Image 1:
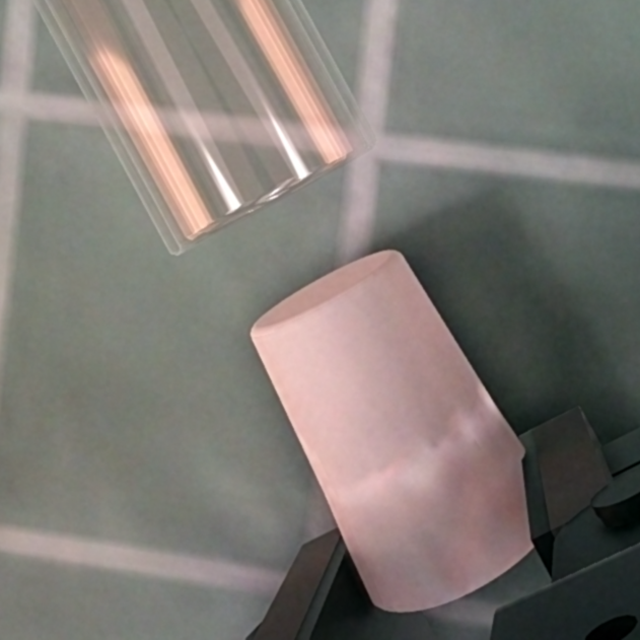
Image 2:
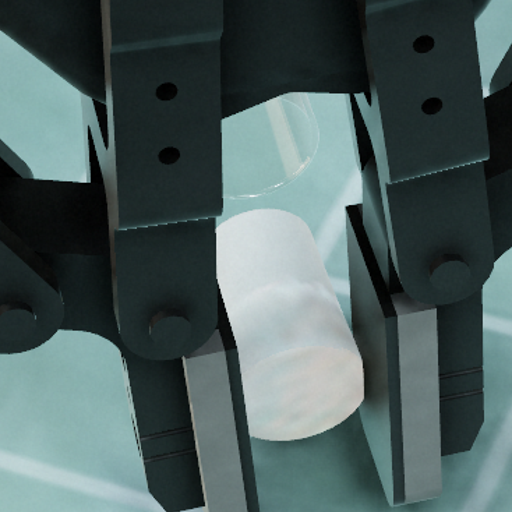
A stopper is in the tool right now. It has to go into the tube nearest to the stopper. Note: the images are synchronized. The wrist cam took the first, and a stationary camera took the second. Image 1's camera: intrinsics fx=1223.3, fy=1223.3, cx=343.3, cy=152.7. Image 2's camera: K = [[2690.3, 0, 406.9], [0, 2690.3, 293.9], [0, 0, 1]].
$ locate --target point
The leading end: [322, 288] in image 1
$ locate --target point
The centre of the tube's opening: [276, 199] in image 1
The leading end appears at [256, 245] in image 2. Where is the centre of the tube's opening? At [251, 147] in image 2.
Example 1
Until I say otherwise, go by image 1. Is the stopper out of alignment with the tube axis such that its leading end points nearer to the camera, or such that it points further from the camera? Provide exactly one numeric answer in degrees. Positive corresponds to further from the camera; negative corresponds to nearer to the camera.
-4
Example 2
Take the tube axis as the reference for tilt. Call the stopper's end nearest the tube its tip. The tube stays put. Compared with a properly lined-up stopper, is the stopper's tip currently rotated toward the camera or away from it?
The tip is rotated 4° toward the camera.
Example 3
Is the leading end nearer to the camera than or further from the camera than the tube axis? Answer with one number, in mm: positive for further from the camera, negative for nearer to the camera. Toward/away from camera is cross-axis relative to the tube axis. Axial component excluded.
10.4
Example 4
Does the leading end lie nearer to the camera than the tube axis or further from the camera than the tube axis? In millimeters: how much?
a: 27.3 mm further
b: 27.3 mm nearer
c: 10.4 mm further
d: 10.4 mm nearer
c
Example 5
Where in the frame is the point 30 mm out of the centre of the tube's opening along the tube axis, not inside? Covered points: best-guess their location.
[447, 513]
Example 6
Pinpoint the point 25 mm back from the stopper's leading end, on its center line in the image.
[449, 521]
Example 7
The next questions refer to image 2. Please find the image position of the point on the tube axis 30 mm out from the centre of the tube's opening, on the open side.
[298, 292]
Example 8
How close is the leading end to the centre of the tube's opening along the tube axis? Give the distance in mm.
9.1 mm
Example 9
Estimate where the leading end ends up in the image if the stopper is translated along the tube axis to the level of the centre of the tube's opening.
[242, 202]
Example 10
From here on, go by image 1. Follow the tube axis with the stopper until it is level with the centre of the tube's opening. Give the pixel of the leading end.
[275, 201]
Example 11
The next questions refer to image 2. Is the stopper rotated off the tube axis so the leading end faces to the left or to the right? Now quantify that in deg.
right, 2 degrees
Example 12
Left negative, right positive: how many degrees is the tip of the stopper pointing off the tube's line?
2°
